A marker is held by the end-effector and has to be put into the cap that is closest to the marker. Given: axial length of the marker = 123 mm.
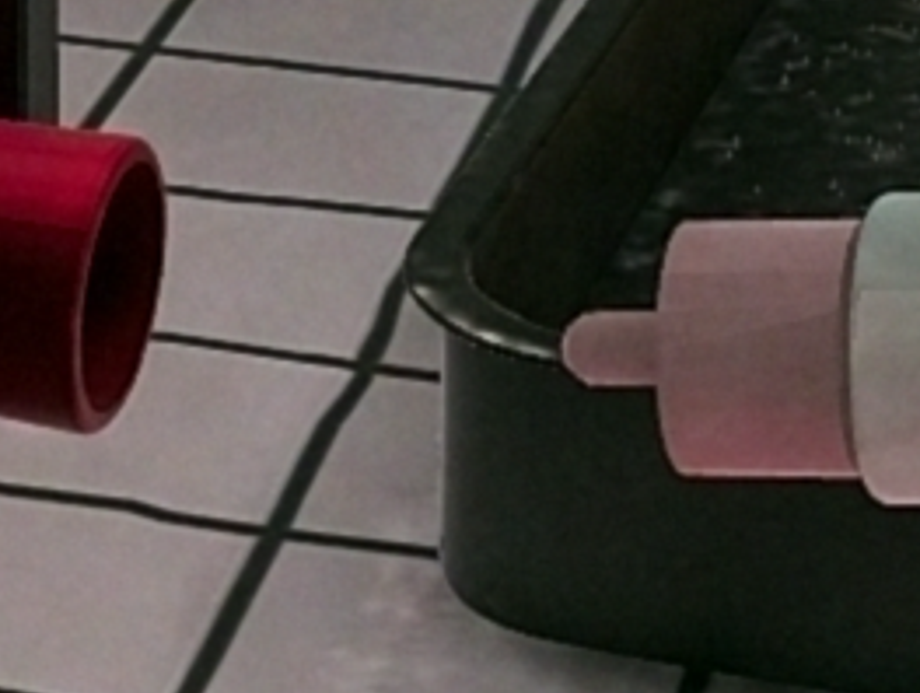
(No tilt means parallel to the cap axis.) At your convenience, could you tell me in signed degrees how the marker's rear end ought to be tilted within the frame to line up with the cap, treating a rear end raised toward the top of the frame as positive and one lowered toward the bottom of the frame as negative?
-9°
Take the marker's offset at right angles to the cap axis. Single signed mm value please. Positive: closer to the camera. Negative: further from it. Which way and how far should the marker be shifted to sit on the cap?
-3
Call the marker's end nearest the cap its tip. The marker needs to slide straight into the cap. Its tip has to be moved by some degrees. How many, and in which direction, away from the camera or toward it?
5 degrees, toward the camera.
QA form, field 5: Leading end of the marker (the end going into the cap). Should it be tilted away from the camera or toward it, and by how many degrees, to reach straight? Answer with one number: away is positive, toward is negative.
-5°
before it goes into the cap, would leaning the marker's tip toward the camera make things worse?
no
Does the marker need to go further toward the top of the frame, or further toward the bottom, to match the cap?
Further toward the bottom
